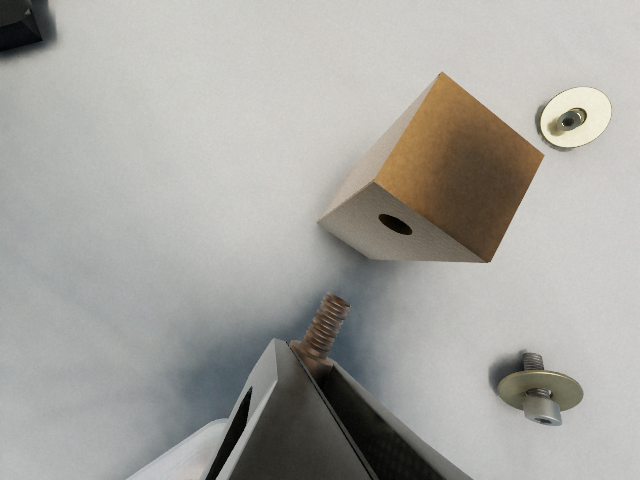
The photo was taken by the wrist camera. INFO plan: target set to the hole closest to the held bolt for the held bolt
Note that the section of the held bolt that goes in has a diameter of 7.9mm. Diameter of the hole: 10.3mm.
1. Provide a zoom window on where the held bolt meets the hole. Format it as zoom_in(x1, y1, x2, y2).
zoom_in(240, 180, 450, 390)
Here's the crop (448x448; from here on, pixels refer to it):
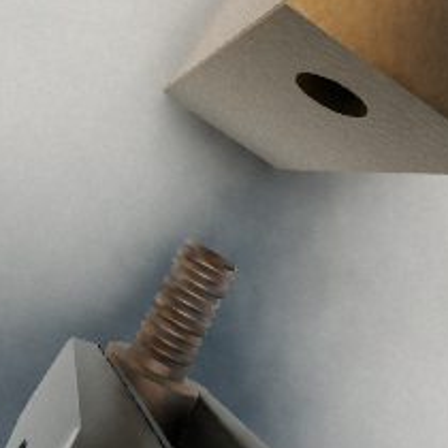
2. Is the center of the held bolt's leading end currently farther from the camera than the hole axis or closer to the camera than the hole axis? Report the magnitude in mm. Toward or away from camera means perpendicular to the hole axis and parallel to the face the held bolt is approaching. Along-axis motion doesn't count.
farther, 3.3 mm
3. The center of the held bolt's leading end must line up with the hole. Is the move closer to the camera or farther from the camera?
closer
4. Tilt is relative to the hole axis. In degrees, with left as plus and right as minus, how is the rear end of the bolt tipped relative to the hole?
-5°
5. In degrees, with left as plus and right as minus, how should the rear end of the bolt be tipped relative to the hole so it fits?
+5°
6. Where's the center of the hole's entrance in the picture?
[330, 95]
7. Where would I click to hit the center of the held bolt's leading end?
[211, 251]
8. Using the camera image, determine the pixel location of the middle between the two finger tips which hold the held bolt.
[117, 395]
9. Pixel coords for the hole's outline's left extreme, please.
[295, 76]
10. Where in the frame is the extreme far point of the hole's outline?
[323, 106]
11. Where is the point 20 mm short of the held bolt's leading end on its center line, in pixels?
[139, 396]
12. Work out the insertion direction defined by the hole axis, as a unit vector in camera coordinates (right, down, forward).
[0.53, -0.83, 0.15]
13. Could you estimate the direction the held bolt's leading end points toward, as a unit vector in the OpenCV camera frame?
[0.46, -0.87, 0.17]
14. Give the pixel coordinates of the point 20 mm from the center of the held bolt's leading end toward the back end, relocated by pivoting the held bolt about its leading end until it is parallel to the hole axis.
[129, 389]
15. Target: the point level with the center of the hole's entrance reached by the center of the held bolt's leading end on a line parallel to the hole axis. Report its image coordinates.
[306, 91]
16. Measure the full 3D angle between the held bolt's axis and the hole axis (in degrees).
5°
